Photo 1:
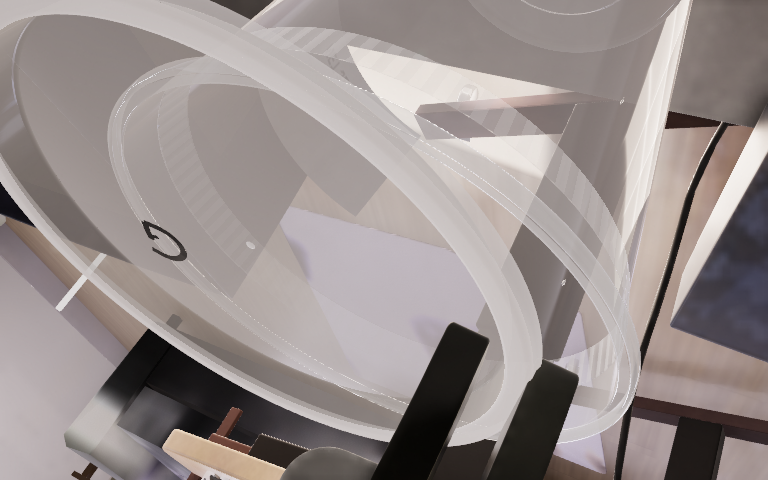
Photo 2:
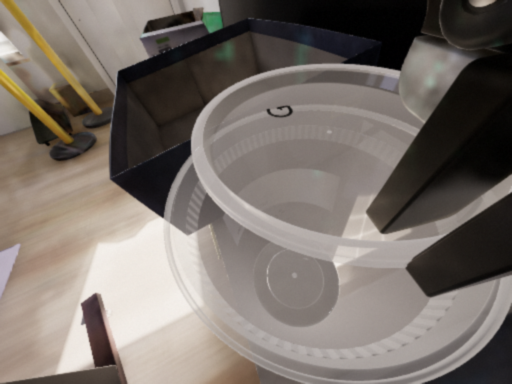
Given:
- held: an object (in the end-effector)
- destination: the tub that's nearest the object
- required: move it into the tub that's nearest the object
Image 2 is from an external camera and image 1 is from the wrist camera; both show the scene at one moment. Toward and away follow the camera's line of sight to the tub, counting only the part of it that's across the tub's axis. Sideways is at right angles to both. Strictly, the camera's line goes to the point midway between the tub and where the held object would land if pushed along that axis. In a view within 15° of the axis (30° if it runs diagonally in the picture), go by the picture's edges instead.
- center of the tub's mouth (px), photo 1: (349, 294)
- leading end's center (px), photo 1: (252, 243)
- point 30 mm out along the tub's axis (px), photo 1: (273, 419)
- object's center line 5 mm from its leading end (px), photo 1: (237, 262)
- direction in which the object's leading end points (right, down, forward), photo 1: [0.44, -0.72, 0.54]
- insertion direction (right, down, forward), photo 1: [0.45, -0.74, 0.49]
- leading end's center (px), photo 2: (329, 132)
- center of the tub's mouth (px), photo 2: (307, 179)
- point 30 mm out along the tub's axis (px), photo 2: (316, 106)
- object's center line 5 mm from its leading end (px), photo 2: (332, 122)
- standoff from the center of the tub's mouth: 6.3 mm
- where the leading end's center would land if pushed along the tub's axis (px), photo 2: (326, 144)
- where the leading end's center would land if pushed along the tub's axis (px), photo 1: (269, 219)
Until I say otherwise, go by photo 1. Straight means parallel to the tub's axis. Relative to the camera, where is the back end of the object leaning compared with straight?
Toward the camera
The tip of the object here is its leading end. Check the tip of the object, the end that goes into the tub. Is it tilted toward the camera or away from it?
Away from it
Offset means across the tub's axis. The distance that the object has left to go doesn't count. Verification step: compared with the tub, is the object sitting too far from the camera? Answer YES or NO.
NO
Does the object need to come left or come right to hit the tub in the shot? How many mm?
Right, 21.9 mm
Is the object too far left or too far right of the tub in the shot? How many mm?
Left, 21.9 mm
